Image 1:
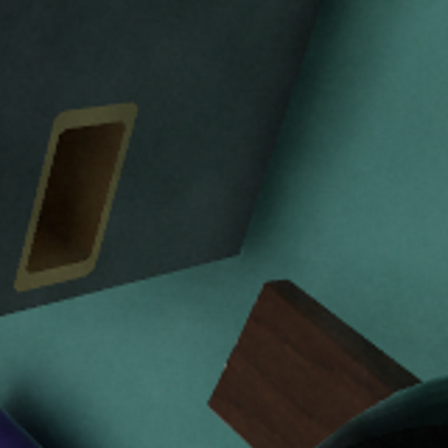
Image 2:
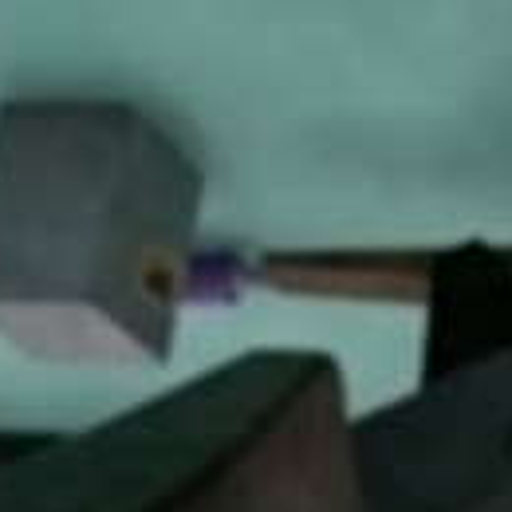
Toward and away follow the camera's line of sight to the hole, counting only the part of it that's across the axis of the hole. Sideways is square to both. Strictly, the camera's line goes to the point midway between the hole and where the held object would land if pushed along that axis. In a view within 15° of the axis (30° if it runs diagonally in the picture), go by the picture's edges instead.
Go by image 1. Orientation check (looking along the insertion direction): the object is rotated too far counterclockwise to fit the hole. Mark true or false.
False
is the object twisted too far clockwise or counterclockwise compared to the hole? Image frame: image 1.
clockwise
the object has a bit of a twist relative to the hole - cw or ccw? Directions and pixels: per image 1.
cw
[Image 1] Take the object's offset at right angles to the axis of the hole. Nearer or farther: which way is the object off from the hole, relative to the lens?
Farther
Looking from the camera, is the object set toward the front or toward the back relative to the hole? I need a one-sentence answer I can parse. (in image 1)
It is set toward the back.
